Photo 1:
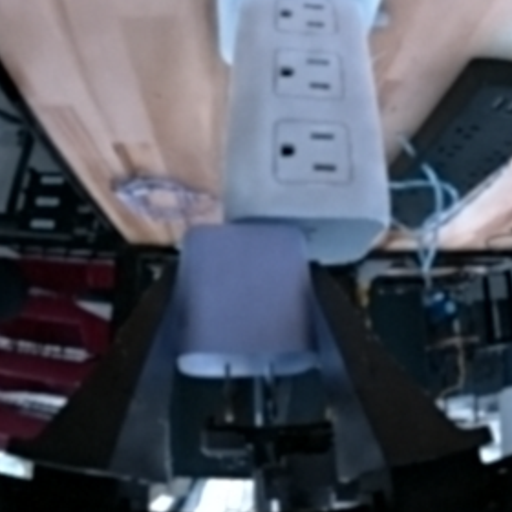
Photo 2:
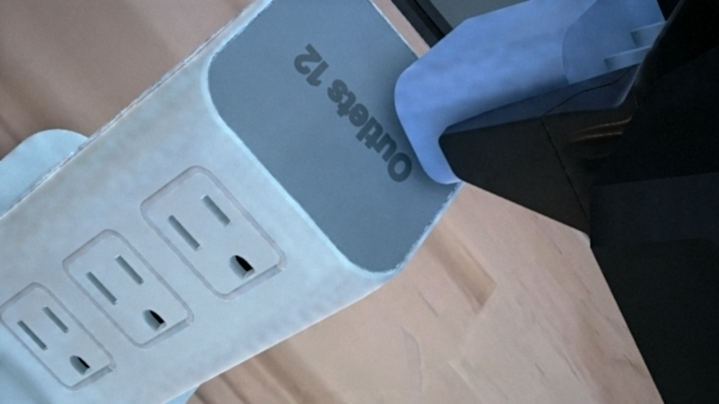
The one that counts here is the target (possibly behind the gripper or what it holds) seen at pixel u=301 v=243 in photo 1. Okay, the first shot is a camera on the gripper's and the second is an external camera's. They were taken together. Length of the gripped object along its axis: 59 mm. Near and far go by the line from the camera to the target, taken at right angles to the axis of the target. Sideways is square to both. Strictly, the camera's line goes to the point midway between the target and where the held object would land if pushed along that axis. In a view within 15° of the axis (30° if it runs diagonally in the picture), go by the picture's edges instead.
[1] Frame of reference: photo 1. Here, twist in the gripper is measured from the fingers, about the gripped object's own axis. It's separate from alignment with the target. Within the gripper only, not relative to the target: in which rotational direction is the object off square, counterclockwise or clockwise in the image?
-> Clockwise
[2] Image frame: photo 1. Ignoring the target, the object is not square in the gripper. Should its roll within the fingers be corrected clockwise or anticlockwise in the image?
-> Anticlockwise
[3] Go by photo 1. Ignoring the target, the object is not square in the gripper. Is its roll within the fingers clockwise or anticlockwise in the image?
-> Clockwise
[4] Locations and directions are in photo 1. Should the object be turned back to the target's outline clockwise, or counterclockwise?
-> counterclockwise
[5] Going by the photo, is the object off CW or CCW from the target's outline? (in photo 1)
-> It's off 6° CW.
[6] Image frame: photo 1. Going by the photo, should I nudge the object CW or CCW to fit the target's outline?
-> Nudge it 6° CCW.
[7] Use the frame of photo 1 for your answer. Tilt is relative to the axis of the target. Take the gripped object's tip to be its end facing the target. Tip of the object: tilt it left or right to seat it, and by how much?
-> Right by 4°
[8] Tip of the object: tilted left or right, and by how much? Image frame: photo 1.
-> Left by 4°
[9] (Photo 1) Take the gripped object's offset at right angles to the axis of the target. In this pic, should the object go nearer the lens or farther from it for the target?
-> Farther
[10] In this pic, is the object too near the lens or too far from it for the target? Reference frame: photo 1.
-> Too near
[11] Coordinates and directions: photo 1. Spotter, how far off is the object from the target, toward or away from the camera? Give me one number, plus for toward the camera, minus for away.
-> +16.1 mm
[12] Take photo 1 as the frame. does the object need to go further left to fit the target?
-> no
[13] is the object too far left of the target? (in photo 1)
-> yes
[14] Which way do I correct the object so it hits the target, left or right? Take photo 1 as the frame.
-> right
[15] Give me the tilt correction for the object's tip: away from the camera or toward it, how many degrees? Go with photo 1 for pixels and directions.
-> Toward the camera, 14°
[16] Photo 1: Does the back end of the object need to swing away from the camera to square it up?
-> Yes
